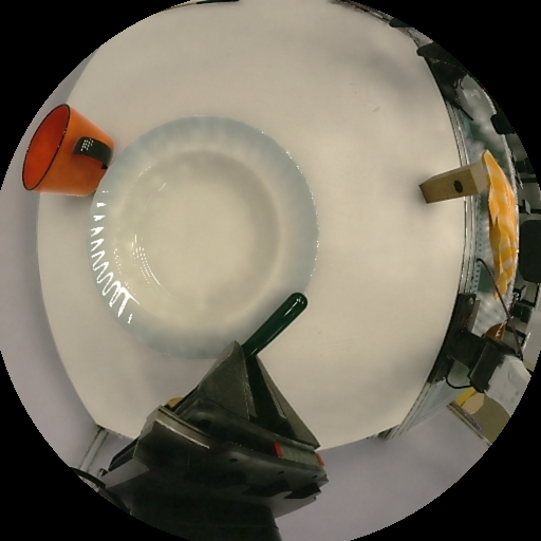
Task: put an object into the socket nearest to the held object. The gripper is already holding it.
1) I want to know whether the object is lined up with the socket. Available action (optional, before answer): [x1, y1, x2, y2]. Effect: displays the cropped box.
[200, 100, 530, 430]
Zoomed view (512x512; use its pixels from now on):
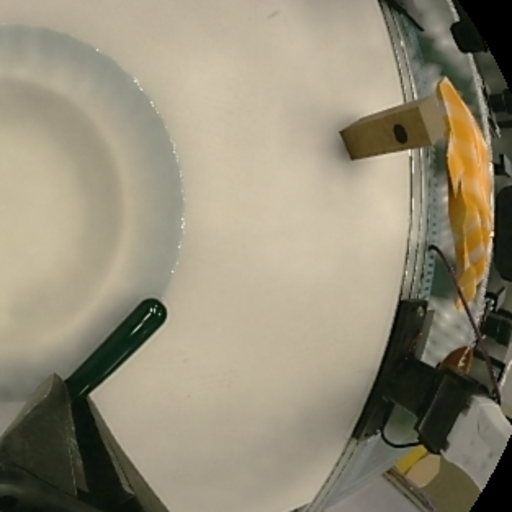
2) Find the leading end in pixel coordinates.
(162, 302)
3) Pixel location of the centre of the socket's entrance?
(400, 134)
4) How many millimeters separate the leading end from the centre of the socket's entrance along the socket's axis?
Unclear at this size: probably 212 to 240 mm. A closer look would settle it.
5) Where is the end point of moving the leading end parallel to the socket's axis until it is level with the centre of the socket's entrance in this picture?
(399, 133)
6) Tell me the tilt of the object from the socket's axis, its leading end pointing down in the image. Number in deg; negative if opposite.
-15
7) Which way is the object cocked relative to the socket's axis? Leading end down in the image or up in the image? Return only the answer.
up
